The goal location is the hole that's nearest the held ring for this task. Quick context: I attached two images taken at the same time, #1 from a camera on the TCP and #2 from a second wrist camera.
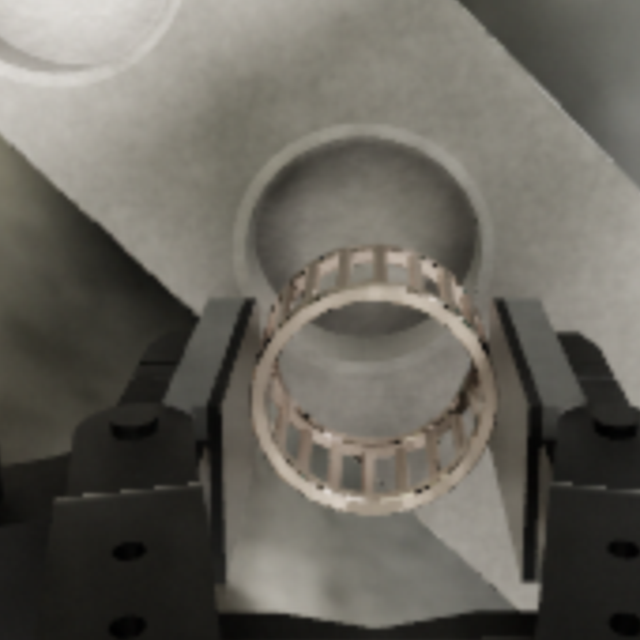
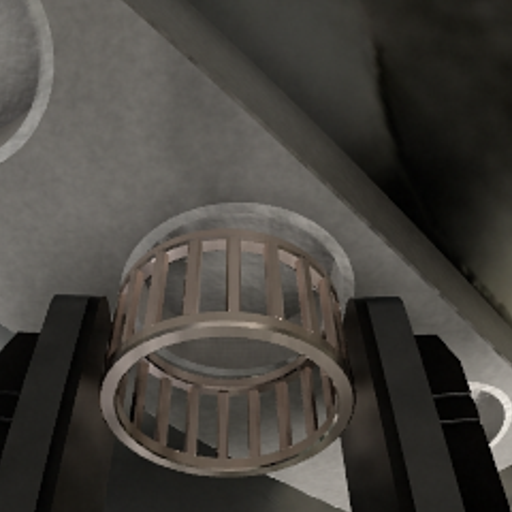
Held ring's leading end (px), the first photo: [374, 349]
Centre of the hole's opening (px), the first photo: [363, 252]
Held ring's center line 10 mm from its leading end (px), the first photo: [374, 378]
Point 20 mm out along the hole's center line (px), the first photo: [360, 295]
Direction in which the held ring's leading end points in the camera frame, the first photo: [-0.02, -0.22, 0.98]
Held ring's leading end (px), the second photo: [227, 317]
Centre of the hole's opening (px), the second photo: [237, 300]
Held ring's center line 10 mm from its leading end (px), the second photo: [227, 367]
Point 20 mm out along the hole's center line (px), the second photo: [240, 387]
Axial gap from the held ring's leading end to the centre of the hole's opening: 1.49 cm
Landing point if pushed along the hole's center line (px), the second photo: [227, 255]
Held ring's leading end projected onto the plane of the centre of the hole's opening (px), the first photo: [375, 313]
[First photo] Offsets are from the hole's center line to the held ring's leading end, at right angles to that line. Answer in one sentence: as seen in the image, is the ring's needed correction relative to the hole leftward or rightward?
Its needed correction is leftward.
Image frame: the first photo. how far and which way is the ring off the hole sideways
2.4 mm right
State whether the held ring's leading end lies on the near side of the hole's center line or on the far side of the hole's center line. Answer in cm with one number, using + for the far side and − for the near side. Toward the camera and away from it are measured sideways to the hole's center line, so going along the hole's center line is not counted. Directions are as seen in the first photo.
1.04
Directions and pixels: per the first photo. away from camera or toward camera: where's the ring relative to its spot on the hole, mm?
away from camera, 10.4 mm
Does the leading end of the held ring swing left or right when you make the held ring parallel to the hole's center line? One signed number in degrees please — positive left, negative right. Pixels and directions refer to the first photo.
-1
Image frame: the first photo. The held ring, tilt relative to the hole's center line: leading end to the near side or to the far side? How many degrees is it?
0 deg
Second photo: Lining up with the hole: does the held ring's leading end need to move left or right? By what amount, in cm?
0.17 cm right
